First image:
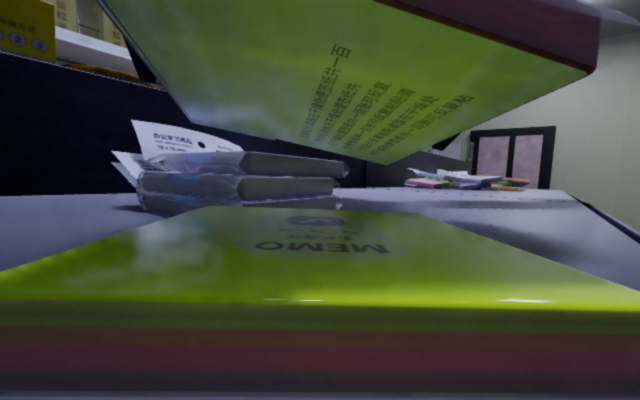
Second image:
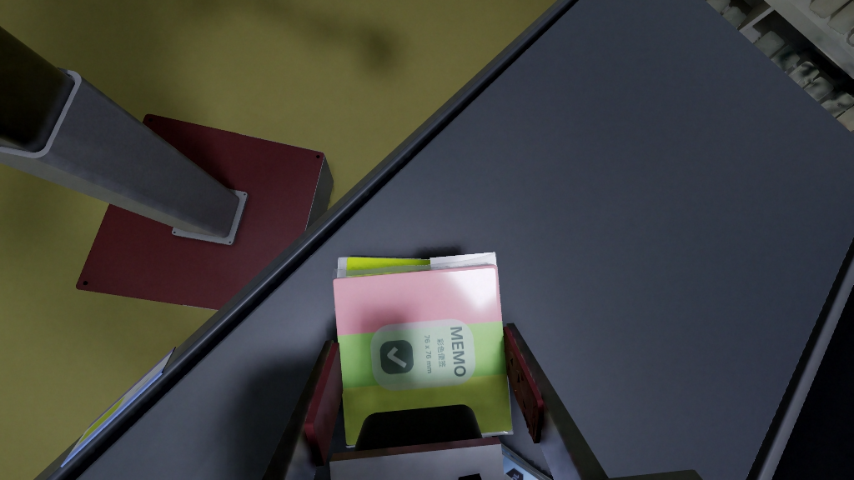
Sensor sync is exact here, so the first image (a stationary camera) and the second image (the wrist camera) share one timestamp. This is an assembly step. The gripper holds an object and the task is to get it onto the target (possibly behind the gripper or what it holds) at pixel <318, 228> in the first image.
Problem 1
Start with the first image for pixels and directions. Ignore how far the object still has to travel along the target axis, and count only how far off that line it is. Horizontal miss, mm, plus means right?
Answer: -4 mm
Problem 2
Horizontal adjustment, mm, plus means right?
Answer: 4 mm
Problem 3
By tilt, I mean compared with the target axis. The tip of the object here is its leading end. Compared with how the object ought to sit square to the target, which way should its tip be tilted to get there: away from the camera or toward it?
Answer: Away from the camera
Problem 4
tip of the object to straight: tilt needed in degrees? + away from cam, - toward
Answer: +10°
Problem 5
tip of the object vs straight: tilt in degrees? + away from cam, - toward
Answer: -10°
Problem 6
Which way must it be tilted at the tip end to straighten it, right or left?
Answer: right
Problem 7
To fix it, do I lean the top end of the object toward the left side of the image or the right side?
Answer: Left side
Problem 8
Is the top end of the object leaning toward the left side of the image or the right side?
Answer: Right side
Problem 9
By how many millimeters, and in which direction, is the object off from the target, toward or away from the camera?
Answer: 10 mm away from the camera
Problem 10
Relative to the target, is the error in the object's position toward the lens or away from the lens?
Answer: Away from the lens
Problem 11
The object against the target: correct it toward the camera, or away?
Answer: toward the camera
